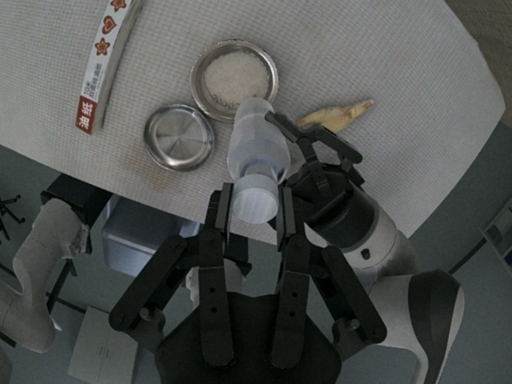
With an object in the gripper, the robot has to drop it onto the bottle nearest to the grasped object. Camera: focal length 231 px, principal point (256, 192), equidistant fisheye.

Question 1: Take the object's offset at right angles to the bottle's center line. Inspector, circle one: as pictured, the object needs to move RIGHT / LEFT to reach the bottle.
Right
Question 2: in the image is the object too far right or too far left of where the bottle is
too far left
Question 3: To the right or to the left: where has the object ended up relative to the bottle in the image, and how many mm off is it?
To the left, 4 mm
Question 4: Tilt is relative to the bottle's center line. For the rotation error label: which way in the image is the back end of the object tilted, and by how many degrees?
Left, 4°
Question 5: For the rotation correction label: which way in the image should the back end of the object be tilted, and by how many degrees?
Right, 4°
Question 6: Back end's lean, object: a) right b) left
b
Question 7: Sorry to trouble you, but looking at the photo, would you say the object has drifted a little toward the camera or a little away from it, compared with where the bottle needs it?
toward
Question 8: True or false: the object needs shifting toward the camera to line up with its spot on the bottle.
False
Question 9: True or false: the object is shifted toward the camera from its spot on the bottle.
True
